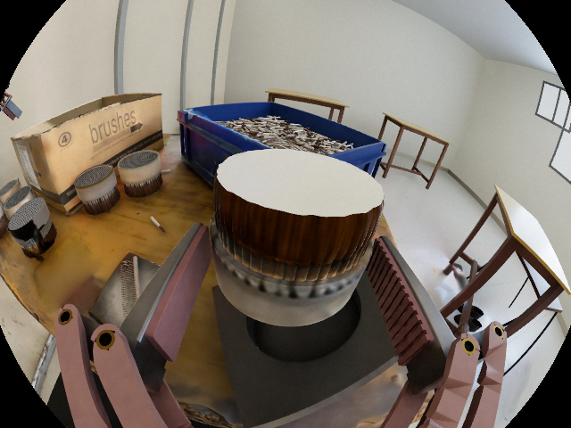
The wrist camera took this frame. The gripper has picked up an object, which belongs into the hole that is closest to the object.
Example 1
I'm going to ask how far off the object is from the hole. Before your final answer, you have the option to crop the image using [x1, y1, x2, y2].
[90, 78, 440, 428]
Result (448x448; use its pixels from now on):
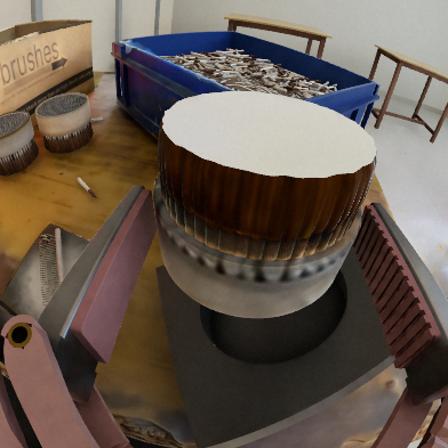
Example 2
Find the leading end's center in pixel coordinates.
(251, 239)
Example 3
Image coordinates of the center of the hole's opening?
(270, 295)
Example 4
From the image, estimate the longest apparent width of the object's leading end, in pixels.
179 px
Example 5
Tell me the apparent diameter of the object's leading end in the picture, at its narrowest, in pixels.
130 px
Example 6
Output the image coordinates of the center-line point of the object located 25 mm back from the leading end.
(259, 195)
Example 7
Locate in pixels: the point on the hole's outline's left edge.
(199, 315)
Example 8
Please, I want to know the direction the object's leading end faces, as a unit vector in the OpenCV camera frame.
[-0.11, 0.84, 0.53]
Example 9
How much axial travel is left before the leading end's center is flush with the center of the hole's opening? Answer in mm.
45 mm
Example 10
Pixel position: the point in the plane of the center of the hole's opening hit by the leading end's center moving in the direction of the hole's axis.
(270, 295)
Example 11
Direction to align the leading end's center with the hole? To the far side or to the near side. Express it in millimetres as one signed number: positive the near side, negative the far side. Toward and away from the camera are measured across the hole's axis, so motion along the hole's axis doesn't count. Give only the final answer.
0
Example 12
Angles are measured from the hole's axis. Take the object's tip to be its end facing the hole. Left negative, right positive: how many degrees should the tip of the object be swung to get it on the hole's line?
19°
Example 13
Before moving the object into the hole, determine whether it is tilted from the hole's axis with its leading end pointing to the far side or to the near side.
far side
